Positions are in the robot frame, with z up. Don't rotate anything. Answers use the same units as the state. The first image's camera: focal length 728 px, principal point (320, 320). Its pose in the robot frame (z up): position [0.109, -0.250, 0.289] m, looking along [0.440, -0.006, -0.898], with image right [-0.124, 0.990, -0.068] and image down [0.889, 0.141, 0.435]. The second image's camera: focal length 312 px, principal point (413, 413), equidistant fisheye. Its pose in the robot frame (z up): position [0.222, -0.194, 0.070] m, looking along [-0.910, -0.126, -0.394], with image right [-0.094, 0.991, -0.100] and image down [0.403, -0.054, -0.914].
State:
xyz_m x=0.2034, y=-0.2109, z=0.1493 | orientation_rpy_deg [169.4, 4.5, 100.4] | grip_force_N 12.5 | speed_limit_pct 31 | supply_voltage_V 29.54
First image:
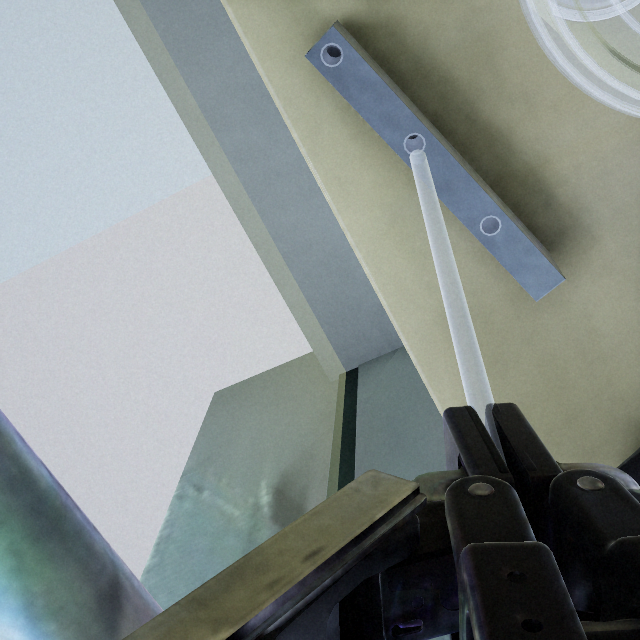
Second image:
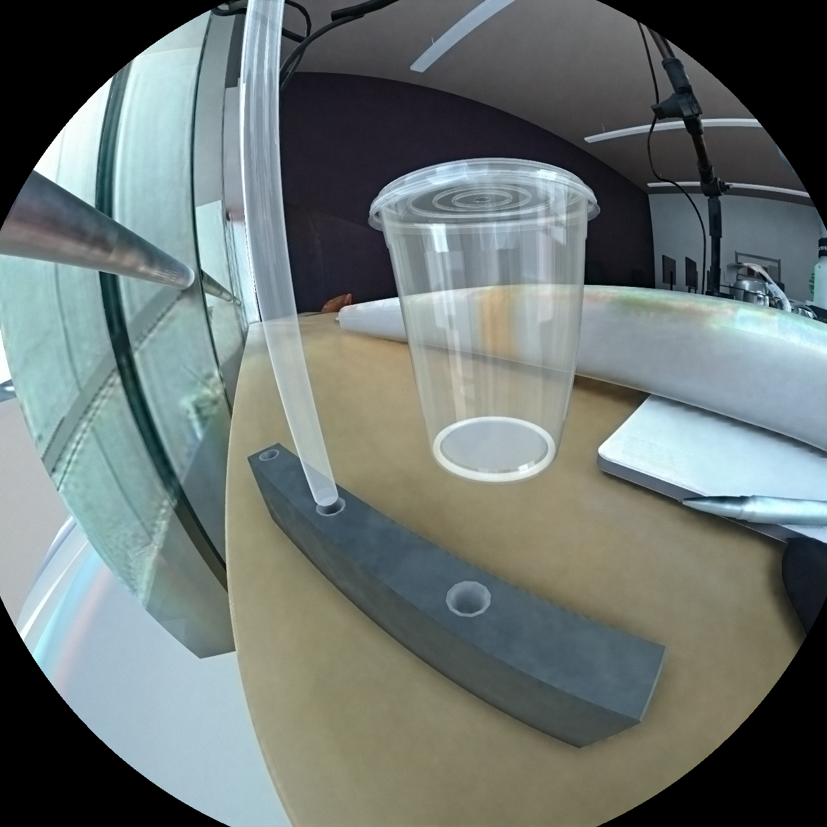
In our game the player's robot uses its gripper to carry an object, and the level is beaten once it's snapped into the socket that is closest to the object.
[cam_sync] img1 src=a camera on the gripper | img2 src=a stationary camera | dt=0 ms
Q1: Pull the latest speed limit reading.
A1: 31%
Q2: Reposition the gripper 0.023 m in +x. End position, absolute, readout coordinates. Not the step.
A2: x=0.2264, y=-0.2109, z=0.1493
